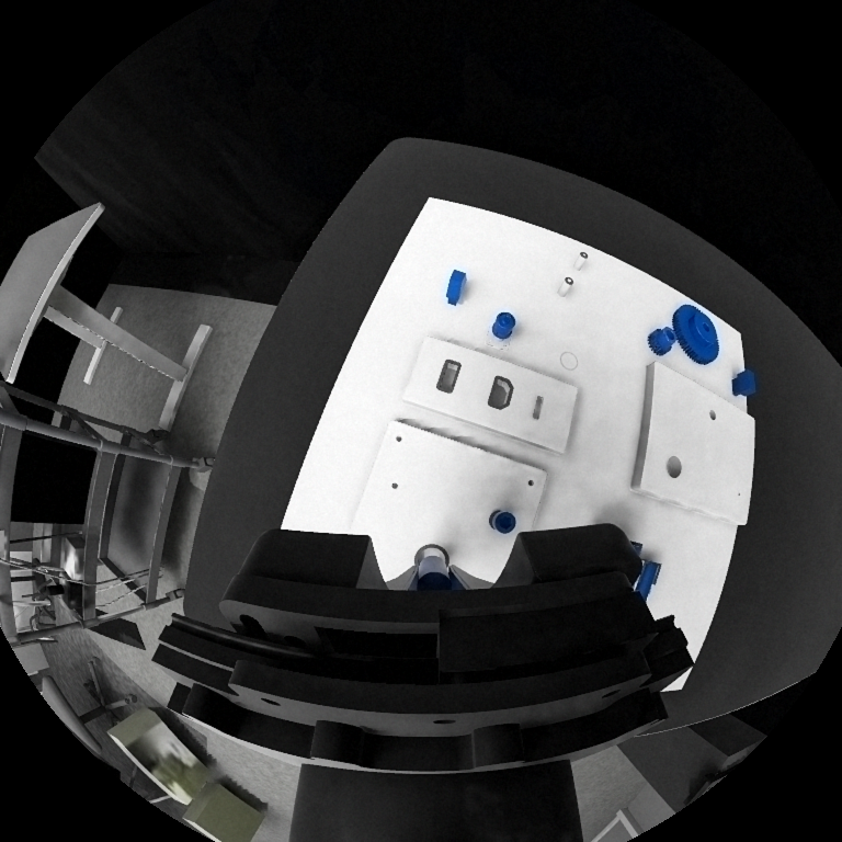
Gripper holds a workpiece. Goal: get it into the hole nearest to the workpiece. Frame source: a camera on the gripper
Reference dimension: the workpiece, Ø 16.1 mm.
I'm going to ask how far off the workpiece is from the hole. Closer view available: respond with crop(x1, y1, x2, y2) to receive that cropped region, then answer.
crop(380, 520, 490, 630)
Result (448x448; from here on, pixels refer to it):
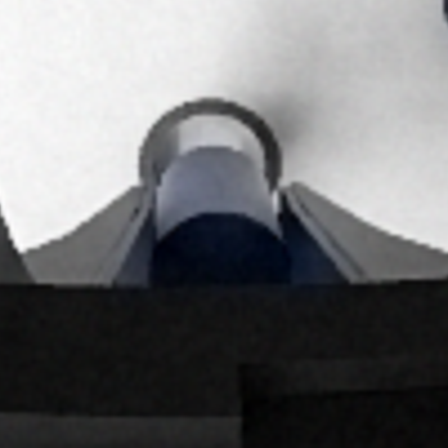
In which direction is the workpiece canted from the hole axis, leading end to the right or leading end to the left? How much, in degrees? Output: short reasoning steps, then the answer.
Leading end at (213, 197)
30 mm back along its center line: (216, 242)
If it were straight, that would be at (217, 249)
The difference has a component of 0.4 px to the left
At about 8.17 px/mm, that's 0.4 / 8.17 = 0.0 mm
Its tail end leans asin(0.0 / 30) = 0° that way
Answer: 0°
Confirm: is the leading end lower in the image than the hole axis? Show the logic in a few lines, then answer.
Leading end at (213, 197), hole at (209, 166)
Gap along the axis ≈ 11.0 mm
Pushed straight in, it lands at (212, 181)
Its miss has a component of 14.7 px toward the bottom of the picture
Scale that way ≈ 6.14 px/mm
Offset = 14.7 / 6.14 = 2.4 mm
Answer: Yes
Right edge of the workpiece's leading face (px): (269, 196)
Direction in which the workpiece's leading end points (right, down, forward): [0.02, 0.26, 0.97]
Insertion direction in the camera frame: [0.02, 0.23, 0.97]
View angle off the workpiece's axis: 11°
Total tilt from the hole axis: 2°
